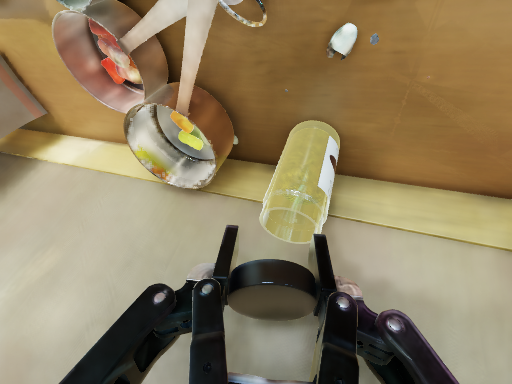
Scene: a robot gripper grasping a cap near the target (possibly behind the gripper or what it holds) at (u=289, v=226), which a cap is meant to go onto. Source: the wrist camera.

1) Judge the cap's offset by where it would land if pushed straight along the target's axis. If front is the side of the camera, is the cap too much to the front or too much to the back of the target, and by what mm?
Too much to the front, 2.7 mm.

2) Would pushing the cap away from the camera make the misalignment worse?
No

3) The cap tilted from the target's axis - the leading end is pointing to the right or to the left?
Left

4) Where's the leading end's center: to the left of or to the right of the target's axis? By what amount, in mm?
Left, 0.7 mm

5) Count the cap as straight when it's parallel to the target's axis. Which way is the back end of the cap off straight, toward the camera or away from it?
Toward the camera, by 8.4°.

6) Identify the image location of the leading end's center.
(271, 281)

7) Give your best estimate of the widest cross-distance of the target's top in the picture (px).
63 px

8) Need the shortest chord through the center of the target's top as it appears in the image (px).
33 px

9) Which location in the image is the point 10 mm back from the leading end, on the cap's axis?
(271, 300)

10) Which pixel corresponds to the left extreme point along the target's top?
(259, 217)

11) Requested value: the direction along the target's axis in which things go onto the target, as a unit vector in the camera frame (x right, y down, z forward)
[0.32, -0.74, 0.60]

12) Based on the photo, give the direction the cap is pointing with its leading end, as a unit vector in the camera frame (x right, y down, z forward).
[0.06, -0.69, 0.72]

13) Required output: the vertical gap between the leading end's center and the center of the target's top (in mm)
36.3 mm

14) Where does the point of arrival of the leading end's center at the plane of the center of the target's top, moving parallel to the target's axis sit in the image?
(288, 224)

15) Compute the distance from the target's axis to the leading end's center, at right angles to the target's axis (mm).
2.8 mm
